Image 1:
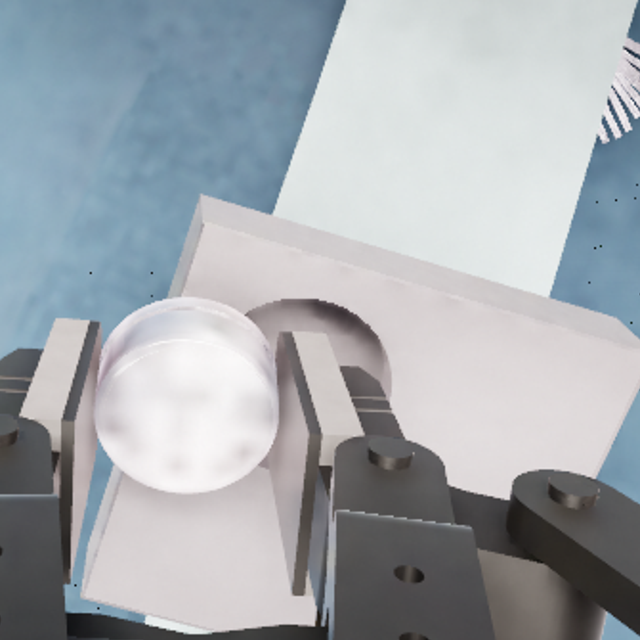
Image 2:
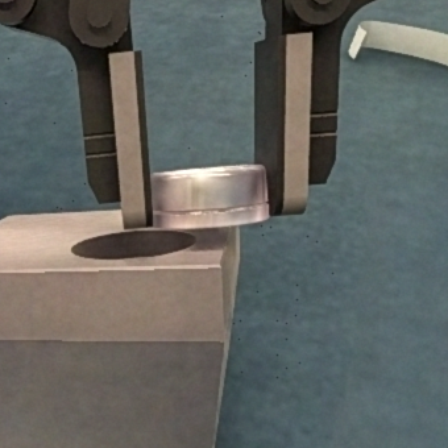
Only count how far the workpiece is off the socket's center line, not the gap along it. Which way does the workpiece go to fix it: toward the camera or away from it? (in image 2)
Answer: Away from the camera, 1 mm.

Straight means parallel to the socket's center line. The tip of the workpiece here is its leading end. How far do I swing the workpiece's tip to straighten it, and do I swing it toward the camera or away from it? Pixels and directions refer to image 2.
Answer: 6°, away from the camera

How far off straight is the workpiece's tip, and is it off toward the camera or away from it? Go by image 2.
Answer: 6°, toward the camera

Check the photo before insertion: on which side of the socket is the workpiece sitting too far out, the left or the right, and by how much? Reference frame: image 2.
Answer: The right, 18 mm

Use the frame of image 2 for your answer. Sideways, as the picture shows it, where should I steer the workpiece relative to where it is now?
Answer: Further left

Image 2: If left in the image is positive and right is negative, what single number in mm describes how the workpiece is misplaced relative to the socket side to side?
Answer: -18 mm
